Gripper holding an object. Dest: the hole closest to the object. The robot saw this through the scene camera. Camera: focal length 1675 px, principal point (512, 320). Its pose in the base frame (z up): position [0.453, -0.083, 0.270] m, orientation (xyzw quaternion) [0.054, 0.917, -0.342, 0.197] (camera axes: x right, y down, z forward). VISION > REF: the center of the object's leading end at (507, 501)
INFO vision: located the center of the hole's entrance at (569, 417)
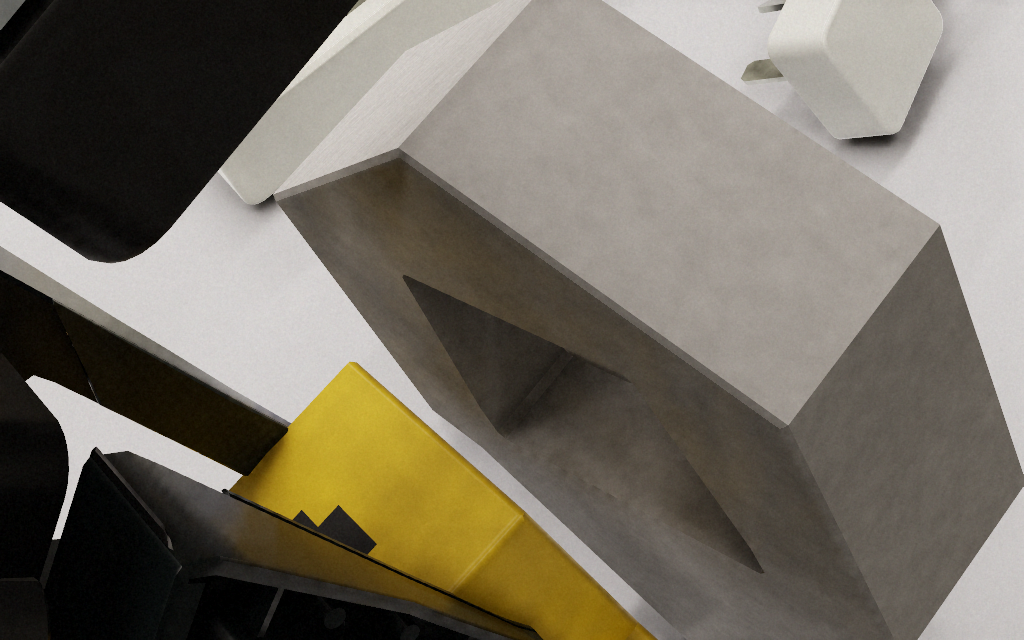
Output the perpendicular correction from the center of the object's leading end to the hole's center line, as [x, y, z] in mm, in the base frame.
[-2.8, 2.3, 5.2]
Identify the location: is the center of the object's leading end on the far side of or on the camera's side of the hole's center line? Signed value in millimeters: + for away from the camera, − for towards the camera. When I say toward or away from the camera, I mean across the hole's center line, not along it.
+6
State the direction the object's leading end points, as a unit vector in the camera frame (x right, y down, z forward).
[0.68, -0.73, 0.10]
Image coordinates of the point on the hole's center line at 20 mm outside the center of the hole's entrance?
(482, 525)
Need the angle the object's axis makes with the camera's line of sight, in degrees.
89
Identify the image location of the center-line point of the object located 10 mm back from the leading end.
(459, 553)
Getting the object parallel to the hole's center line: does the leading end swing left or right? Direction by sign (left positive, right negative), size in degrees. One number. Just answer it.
+3
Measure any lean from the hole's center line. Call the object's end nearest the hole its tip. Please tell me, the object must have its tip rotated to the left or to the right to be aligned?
To the left.
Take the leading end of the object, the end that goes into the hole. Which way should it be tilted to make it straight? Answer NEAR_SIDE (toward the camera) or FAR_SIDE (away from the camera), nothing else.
FAR_SIDE
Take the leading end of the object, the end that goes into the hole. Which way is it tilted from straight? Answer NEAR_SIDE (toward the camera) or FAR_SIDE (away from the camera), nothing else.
NEAR_SIDE
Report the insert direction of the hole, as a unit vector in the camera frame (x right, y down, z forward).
[0.62, -0.73, 0.29]
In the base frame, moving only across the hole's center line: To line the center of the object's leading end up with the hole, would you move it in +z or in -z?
+z
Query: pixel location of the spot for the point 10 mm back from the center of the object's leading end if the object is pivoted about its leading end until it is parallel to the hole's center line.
(463, 555)
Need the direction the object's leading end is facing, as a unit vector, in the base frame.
[-0.76, -0.65, 0.10]
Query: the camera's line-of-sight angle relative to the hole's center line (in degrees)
74
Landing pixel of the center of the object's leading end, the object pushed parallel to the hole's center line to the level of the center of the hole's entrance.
(565, 429)
